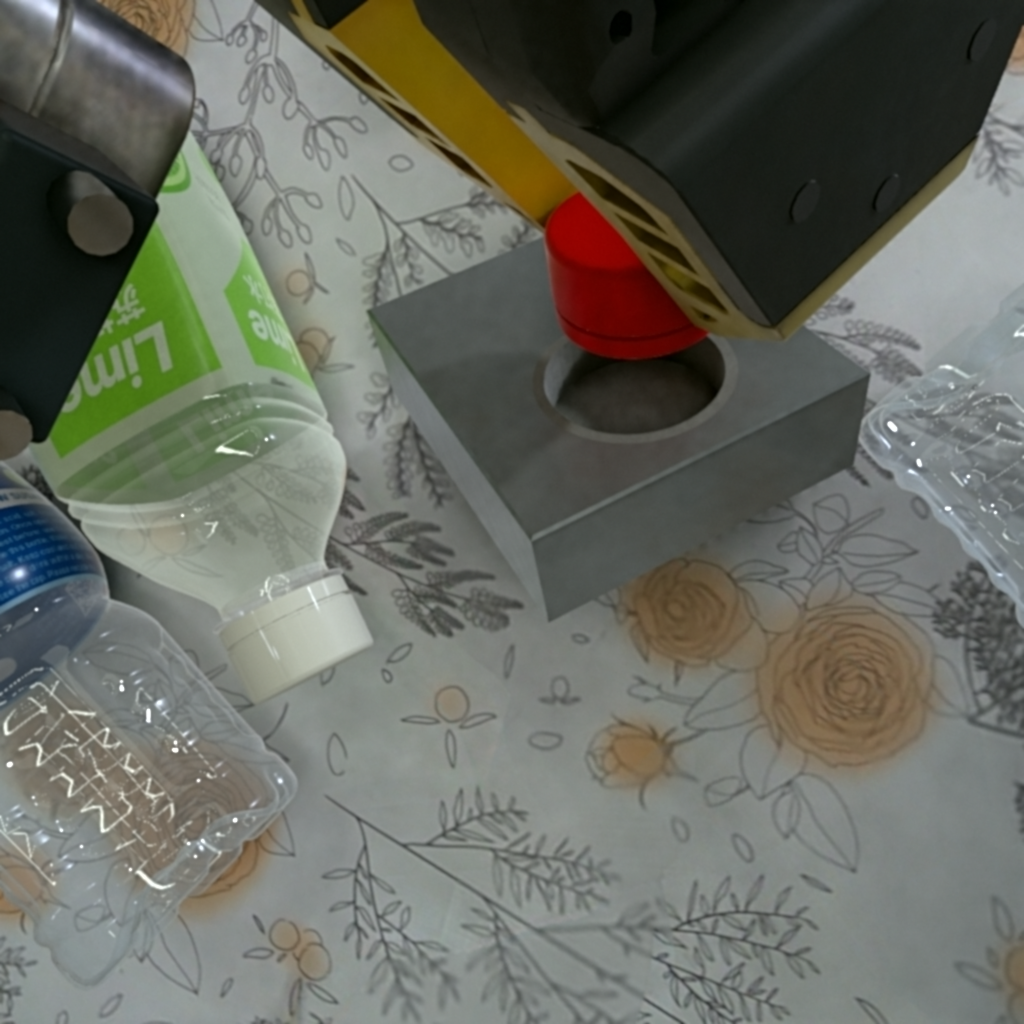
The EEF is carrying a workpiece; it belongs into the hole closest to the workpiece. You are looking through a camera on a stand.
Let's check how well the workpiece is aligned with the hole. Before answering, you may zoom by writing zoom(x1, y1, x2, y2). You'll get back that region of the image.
zoom(410, 190, 810, 590)
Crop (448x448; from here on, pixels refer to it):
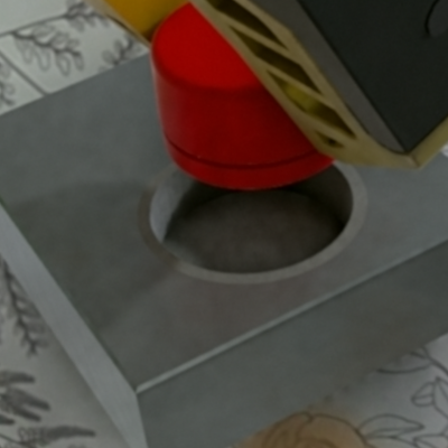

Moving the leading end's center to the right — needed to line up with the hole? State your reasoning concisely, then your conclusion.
Leading end at (259, 126), hole at (249, 203)
Gap along the axis ≈ 10.7 mm
Pushed straight in, it lands at (262, 181)
Its miss has a component of 14.4 px to the right
Scale that way ≈ 6.3 px/mm
Offset = 14.4 / 6.3 = 2.3 mm
Answer: No

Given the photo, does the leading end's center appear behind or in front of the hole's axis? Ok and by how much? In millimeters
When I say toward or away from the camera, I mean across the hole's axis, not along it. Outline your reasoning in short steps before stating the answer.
Leading end at (259, 126), hole at (249, 203)
Gap along the axis ≈ 10.7 mm
Pushed straight in, it lands at (262, 181)
Its miss has a component of 21.4 px away from the viewer
Scale that way ≈ 3.96 px/mm
Offset = 21.4 / 3.96 = 5.4 mm
Answer: 5.4 mm behind

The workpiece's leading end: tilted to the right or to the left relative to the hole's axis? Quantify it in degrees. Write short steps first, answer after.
Leading end at (259, 126)
10 mm back along its center line: (255, 70)
If it were straight, that would be at (256, 69)
The difference has a component of 1.7 px to the left
At about 6.91 px/mm, that's 1.7 / 6.91 = 0.2 mm
Its rear end leans asin(0.2 / 10) = 1° that way, so its leading end points to the right
Answer: 1 degree right

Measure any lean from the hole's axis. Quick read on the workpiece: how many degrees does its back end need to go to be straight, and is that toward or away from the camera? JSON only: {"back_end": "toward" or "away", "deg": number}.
{"back_end": "away", "deg": 2}

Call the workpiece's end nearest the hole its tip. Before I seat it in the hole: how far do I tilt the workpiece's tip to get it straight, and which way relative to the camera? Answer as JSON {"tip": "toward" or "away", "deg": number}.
{"tip": "toward", "deg": 2}
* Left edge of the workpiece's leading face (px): (164, 137)
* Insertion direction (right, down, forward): [0.16, 0.66, 0.74]
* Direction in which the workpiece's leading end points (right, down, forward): [0.18, 0.63, 0.75]
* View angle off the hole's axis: 50 degrees
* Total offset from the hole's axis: 5.9 mm
